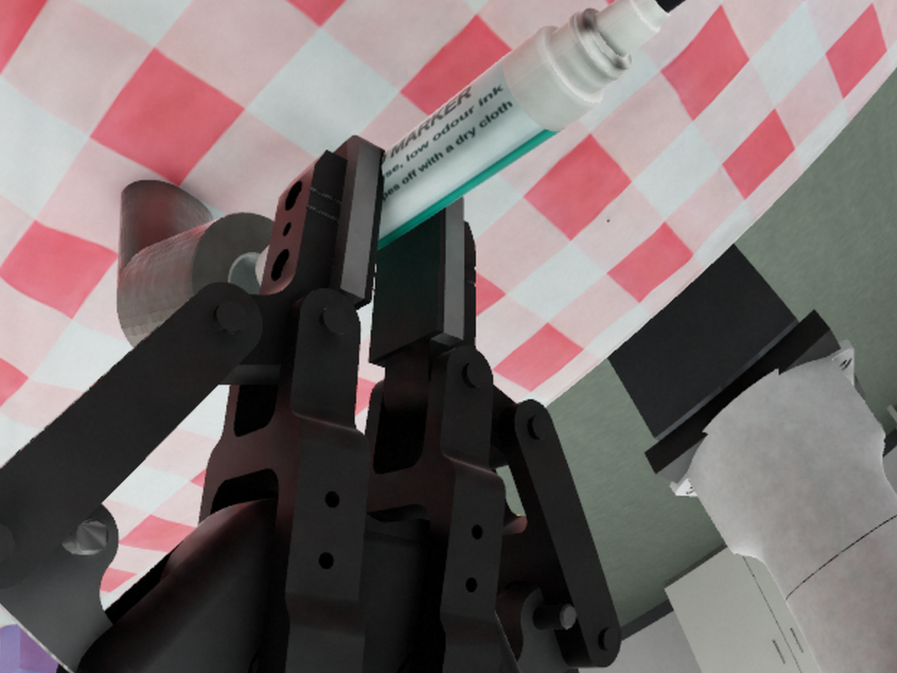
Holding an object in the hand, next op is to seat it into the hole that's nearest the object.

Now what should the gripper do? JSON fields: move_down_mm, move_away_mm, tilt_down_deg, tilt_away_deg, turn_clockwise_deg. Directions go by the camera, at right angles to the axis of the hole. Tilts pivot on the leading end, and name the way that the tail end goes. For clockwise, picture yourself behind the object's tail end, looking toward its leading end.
{"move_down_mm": 1.0, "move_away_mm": 4.3, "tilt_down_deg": 12, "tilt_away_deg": 5, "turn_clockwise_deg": 0}
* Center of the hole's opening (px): (255, 285)
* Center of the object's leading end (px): (279, 275)
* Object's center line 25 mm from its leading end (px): (331, 238)
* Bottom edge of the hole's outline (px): (263, 315)
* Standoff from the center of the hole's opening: 17 mm
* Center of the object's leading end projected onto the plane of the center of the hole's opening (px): (243, 285)
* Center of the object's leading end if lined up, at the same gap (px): (293, 276)
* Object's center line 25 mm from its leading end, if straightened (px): (345, 259)
